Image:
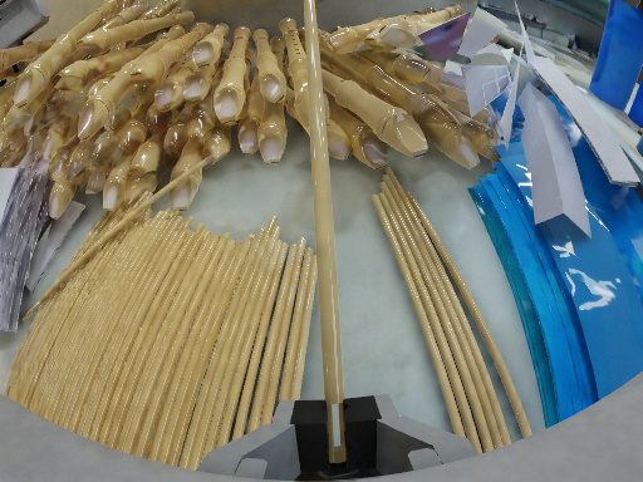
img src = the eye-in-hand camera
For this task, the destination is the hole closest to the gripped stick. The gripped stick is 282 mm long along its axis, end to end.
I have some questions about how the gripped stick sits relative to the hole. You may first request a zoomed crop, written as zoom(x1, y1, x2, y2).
zoom(270, 352, 400, 482)
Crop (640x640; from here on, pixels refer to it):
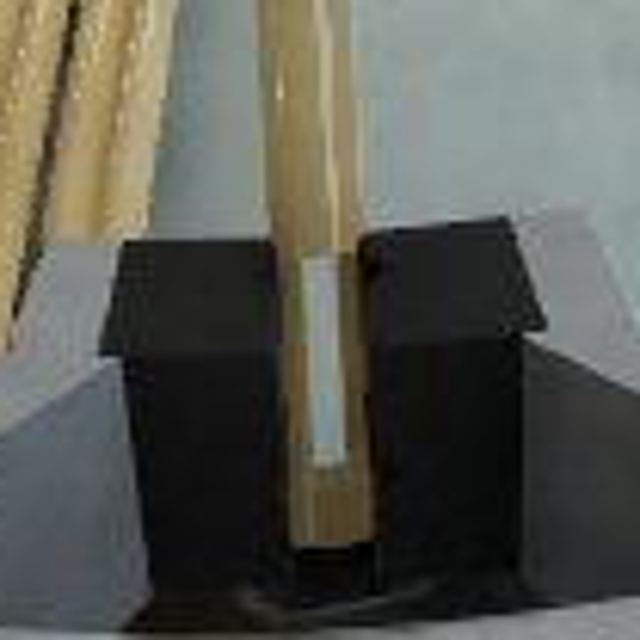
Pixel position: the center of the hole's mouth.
x=337, y=564
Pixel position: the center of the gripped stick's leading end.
x=333, y=534
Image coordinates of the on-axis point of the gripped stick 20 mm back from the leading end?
x=318, y=271
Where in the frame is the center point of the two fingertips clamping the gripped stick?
x=320, y=311
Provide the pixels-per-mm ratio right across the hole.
14.9
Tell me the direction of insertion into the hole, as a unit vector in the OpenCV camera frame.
[0.14, 0.98, -0.16]
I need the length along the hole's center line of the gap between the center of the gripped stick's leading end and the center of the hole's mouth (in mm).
4 mm
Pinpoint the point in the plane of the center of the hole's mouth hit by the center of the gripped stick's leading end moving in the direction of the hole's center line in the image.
x=341, y=579
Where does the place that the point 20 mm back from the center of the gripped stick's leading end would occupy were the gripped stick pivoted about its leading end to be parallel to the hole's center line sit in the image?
x=292, y=281
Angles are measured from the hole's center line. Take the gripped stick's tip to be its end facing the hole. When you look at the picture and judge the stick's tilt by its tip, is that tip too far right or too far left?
The tip is too far left.
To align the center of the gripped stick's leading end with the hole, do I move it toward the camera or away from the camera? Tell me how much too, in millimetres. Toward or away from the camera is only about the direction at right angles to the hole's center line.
Away, 2 mm
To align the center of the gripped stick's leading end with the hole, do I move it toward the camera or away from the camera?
Away
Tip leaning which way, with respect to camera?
Toward the camera.
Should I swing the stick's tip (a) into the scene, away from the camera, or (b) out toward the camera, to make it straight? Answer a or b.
a
